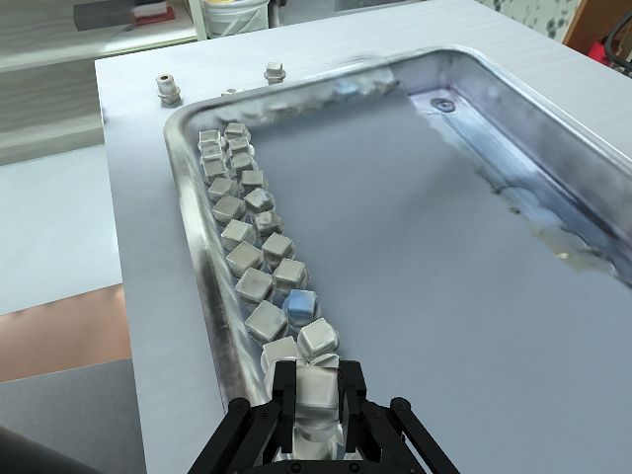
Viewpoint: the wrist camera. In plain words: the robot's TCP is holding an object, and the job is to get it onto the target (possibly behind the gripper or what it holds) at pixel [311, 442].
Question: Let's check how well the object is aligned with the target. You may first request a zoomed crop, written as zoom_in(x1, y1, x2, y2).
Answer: zoom_in(250, 334, 390, 474)
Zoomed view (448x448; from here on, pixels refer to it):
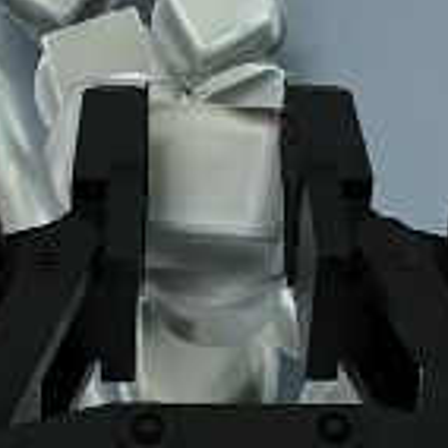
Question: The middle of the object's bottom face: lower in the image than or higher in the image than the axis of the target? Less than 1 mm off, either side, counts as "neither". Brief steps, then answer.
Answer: Bottom at (214, 283), target at (197, 348)
Gap along the axis ≈ 28.3 mm
Pushed straight on, it lands at (215, 335)
Its miss has a component of 13.5 px up in the image
Scale that way ≈ 6.86 px/mm
Offset = 13.5 / 6.86 = 2.0 mm
Answer: higher
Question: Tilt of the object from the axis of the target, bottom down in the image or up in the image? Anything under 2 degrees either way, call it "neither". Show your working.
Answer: Bottom at (214, 283)
20 mm back along its center line: (212, 200)
If it were straight, that would be at (213, 239)
The difference has a component of 40.0 px up in the image
At about 7.79 px/mm, that's 40.0 / 7.79 = 5.1 mm
Its tail end leans asin(5.1 / 20) = 15° that way, so its bottom points down in the image
Answer: down
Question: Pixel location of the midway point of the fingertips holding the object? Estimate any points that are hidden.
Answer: (212, 116)
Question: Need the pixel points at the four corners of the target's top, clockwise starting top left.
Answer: (135, 295), (246, 280), (263, 405), (146, 422)
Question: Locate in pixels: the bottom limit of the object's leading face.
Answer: (214, 352)
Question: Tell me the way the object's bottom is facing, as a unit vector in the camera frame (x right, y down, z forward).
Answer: [0.01, 0.83, 0.56]
